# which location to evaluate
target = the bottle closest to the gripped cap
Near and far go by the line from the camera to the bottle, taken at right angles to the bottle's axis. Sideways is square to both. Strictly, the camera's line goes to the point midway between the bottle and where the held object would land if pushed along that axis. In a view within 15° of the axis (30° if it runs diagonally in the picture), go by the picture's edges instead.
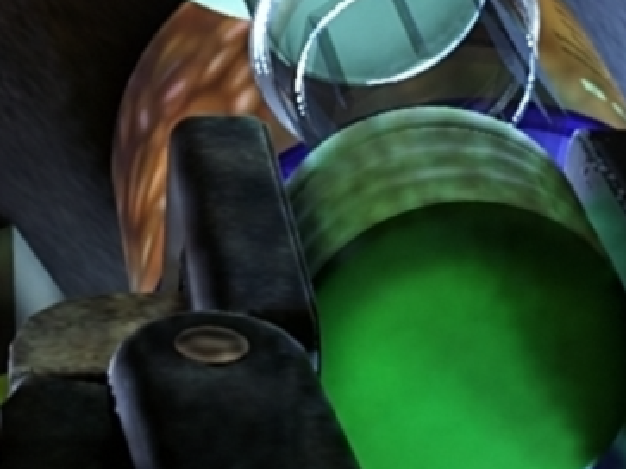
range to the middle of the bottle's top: 17.3 cm
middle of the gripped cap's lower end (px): (422, 261)
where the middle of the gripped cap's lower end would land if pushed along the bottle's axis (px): (399, 200)

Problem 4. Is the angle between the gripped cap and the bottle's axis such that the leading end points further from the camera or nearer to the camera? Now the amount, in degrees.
further, 12 deg

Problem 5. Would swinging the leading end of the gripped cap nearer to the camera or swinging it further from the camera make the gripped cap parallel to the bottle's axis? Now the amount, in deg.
nearer, 12 deg
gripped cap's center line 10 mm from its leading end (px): (443, 320)
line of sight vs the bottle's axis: 36 deg
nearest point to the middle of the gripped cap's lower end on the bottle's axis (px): (468, 209)
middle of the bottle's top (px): (443, 150)
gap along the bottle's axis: 8.3 mm

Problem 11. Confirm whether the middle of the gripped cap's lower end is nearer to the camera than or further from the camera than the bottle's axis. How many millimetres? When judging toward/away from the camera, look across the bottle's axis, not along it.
further, 3.0 mm
